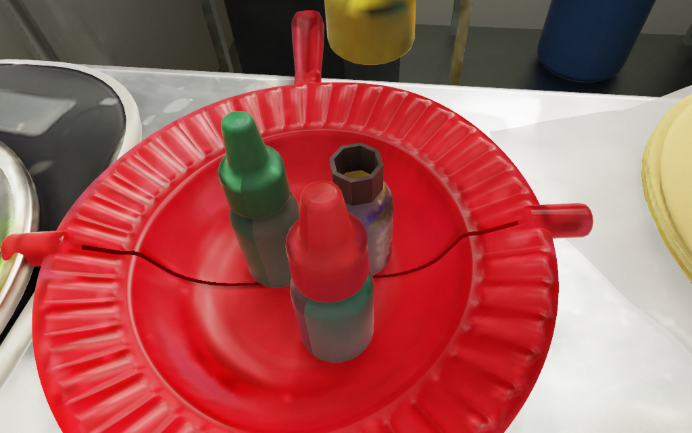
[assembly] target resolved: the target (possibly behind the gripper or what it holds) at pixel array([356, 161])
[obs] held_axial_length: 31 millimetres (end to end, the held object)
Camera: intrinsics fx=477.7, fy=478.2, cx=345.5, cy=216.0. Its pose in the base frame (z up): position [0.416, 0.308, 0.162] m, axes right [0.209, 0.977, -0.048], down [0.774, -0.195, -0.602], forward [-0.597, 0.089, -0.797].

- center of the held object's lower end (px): (370, 40)
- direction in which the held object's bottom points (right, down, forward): [0.05, 0.60, 0.80]
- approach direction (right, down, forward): [0.05, 0.60, 0.80]
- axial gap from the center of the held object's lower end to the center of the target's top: 39.1 mm
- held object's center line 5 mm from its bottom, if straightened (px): (370, 20)
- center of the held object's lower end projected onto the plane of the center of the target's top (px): (371, 155)

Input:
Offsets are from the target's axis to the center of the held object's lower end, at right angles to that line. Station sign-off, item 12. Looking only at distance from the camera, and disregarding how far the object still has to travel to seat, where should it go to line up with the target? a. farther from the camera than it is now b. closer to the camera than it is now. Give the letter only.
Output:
b

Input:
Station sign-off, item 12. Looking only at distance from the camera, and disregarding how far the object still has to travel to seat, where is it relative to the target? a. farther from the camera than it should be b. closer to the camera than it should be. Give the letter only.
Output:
a

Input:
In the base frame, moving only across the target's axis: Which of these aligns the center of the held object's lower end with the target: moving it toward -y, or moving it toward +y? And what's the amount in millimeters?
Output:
5.2 mm -y

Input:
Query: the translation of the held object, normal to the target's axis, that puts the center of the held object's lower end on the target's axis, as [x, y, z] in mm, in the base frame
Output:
[1.4, -5.2, 0.0]

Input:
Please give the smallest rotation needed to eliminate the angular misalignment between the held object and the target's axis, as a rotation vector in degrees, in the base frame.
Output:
[0, 0, 0]

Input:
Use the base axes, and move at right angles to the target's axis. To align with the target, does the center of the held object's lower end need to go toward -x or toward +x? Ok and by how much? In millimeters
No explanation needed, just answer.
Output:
1.4 mm +x

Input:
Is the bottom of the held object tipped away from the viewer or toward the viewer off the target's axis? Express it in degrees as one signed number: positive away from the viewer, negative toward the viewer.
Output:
0
